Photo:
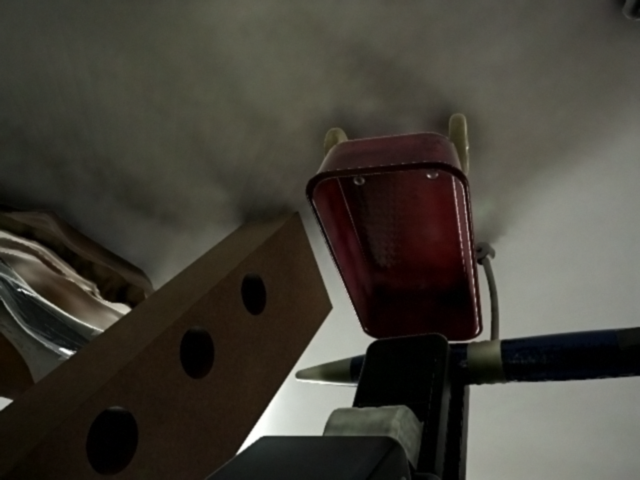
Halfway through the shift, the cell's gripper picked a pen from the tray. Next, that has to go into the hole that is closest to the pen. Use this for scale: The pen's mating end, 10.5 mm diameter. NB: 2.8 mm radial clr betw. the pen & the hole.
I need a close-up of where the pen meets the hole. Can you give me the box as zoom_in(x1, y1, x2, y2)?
zoom_in(110, 220, 370, 480)
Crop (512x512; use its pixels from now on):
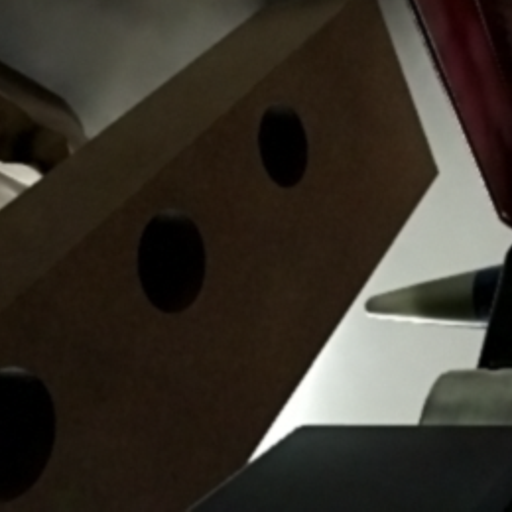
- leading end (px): (368, 307)
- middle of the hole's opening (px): (173, 260)
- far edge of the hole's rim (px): (205, 259)
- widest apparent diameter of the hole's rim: 104 px
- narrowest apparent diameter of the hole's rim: 68 px
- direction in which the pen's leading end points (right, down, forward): [-0.88, 0.17, 0.44]
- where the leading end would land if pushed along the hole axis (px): (206, 318)
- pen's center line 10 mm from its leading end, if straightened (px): (428, 302)
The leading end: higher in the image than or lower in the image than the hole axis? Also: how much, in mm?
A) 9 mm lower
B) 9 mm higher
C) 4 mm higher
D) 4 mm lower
A
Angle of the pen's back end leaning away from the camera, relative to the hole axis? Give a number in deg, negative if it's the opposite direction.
0.1
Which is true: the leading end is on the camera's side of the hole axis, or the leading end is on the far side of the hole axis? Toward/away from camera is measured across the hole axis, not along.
far side
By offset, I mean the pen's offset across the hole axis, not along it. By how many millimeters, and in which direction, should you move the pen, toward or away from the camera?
8 mm toward the camera
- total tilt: 0.2 degrees
